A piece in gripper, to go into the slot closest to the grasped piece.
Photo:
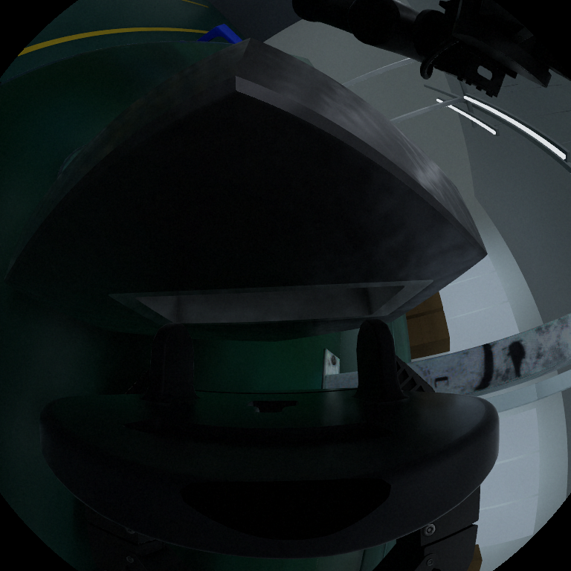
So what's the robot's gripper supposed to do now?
Shift the piece 3 mm towards the camera. Then guide it straight in.
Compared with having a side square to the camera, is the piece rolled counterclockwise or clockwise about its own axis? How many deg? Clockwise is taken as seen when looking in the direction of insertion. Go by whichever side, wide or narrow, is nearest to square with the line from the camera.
counterclockwise, 3.9 degrees
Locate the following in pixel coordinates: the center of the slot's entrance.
(269, 309)
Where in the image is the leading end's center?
(271, 323)
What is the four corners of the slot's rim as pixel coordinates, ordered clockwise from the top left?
(133, 297), (406, 285), (371, 314), (174, 323)
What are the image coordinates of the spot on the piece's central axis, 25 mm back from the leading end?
(272, 411)
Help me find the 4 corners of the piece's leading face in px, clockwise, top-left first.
(163, 319), (382, 315), (371, 323), (177, 327)
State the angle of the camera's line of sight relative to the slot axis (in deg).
73.3 degrees
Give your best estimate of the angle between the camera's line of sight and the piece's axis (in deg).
77.2 degrees
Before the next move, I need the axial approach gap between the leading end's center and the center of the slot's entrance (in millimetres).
3 mm
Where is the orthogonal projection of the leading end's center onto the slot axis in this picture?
(270, 321)
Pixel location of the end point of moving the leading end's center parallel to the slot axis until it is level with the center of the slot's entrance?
(270, 312)
